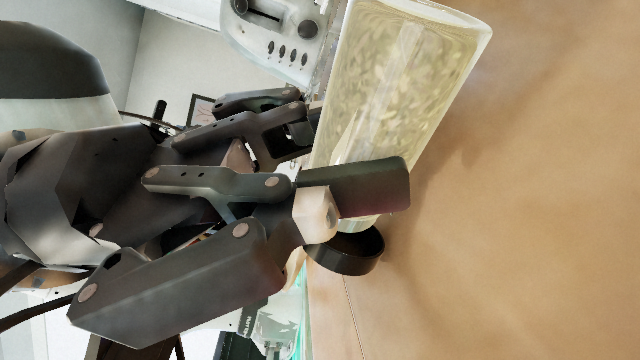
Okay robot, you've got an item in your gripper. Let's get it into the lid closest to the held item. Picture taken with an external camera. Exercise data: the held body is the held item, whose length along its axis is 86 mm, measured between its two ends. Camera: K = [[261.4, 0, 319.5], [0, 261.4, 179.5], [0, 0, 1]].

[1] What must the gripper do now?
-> Tilt the item's back end 20° to the far side, pivoting on its leading end. Shift the item 6.7 mm right. Then push it straight in.
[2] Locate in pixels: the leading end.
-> (342, 201)
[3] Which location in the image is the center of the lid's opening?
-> (345, 228)
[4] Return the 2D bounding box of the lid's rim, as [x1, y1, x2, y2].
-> [306, 205, 382, 256]
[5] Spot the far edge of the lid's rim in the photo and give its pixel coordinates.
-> (351, 211)
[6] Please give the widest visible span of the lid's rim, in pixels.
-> 81 px
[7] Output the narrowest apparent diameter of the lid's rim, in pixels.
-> 41 px
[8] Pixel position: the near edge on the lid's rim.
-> (336, 250)
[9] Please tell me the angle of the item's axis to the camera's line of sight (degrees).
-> 45°
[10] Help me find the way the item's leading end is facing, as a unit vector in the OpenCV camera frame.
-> [-0.21, 0.71, 0.67]
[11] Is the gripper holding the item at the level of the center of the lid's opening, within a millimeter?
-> no
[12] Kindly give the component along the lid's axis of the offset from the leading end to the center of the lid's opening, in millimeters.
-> 13.8 mm
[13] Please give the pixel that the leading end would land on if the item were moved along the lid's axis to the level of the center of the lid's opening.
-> (333, 223)
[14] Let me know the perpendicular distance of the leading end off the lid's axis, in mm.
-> 6.7 mm
